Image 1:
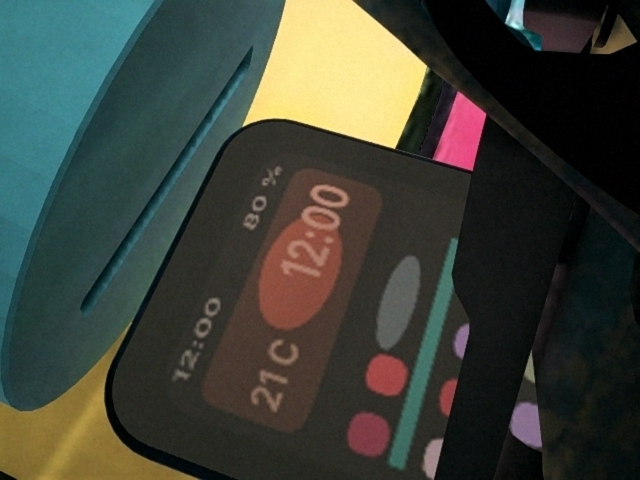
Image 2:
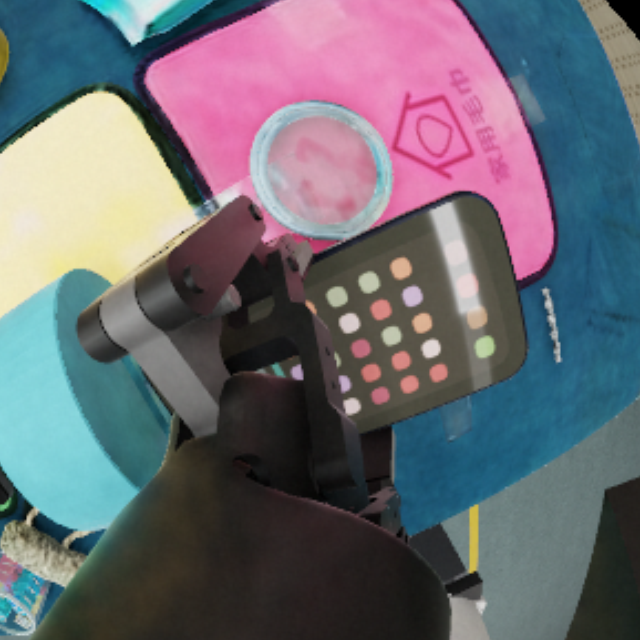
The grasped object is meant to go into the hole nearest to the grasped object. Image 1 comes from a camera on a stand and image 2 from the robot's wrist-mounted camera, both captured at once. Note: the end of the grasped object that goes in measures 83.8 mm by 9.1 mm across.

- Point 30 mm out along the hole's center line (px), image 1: (280, 222)
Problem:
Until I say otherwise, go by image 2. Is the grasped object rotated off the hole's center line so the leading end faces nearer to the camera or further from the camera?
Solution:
Further
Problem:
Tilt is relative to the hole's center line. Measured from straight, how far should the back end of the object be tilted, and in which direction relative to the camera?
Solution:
15°, away from the camera
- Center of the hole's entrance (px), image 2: (138, 380)
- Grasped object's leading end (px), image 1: (171, 253)
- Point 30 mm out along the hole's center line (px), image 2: (188, 357)
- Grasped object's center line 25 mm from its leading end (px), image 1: (274, 286)
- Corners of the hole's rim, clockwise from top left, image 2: (93, 311), (100, 306), (177, 440), (175, 451)
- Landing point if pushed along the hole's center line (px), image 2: (157, 427)
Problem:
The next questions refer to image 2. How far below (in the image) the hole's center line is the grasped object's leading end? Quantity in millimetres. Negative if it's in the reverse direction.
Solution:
26.0
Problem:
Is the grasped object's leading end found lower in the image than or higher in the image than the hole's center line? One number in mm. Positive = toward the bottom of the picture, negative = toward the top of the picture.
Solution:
26.0
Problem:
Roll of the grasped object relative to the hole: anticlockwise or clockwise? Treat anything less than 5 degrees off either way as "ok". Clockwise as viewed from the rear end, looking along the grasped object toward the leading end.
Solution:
ok
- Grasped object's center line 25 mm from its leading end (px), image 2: (218, 402)
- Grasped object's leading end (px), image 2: (177, 418)
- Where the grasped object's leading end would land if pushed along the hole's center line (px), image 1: (124, 229)
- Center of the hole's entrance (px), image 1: (176, 169)
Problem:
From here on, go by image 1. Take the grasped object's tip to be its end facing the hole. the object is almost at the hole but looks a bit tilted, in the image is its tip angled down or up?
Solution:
its tip is angled down.
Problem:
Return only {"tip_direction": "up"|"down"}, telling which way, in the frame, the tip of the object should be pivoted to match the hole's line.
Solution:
{"tip_direction": "up"}
